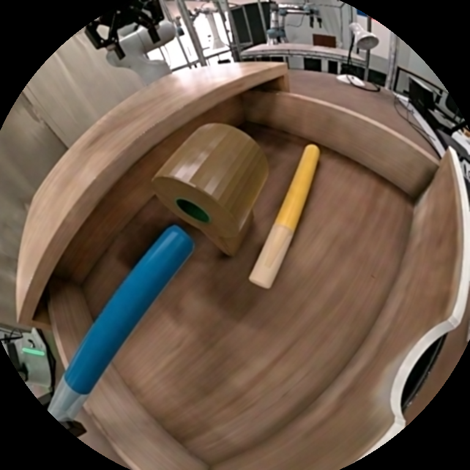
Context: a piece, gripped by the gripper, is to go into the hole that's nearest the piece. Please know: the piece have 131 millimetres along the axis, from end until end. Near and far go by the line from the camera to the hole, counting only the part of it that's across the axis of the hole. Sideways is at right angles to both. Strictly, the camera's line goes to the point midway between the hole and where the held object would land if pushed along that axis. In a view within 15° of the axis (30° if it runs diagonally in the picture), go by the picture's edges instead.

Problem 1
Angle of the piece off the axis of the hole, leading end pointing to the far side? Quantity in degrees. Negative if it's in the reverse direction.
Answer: 5
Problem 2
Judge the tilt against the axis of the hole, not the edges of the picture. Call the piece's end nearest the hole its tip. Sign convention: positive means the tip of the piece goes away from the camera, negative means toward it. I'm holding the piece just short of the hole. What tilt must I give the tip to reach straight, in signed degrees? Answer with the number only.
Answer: -5
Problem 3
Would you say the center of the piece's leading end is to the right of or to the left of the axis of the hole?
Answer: right
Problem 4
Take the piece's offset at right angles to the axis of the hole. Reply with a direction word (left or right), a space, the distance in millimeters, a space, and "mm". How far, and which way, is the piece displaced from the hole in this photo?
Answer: right 2.4 mm
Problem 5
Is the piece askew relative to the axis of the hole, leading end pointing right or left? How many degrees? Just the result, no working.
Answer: right, 10°
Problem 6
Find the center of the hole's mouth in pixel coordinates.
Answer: [192, 210]
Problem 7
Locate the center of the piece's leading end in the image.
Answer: [184, 234]
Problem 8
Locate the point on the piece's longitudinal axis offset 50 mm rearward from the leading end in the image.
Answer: [114, 324]
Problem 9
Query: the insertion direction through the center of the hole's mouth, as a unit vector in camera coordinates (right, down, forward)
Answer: [0.44, -0.84, 0.31]
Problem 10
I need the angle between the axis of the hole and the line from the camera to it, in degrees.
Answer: 72°
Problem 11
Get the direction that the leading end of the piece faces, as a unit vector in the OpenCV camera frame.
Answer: [0.54, -0.73, 0.43]
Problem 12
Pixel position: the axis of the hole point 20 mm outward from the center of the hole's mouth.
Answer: [169, 248]
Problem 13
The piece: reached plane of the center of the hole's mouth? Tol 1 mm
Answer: no
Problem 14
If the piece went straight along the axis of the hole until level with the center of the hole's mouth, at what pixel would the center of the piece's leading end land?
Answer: [196, 213]
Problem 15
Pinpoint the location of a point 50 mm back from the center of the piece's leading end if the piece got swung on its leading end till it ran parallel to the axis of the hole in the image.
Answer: [132, 332]
